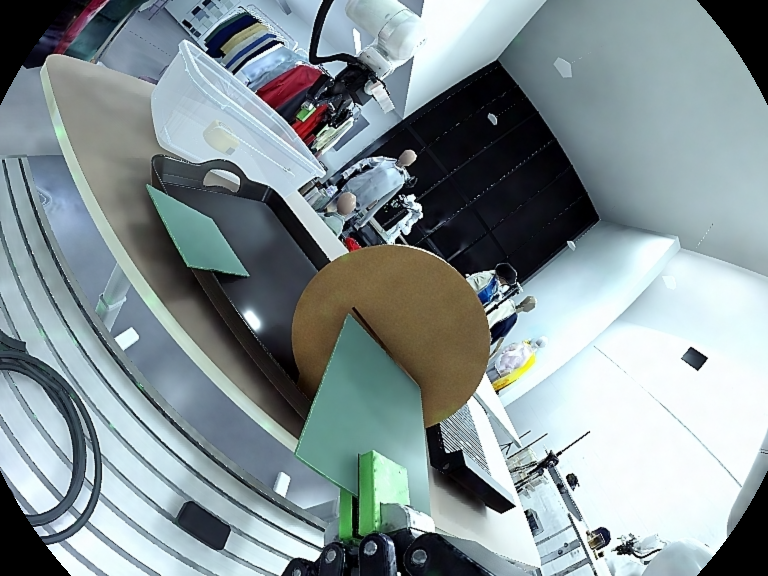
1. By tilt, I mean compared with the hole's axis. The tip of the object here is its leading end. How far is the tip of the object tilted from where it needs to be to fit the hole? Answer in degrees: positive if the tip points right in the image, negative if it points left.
-7°

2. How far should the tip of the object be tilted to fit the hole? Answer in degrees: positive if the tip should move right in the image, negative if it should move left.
+7°

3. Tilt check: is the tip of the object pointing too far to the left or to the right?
left

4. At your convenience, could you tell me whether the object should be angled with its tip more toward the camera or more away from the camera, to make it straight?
Away

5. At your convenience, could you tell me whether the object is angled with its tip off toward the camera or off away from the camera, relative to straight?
Toward

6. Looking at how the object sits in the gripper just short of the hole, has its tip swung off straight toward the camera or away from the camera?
Its tip has swung 8° toward the camera.
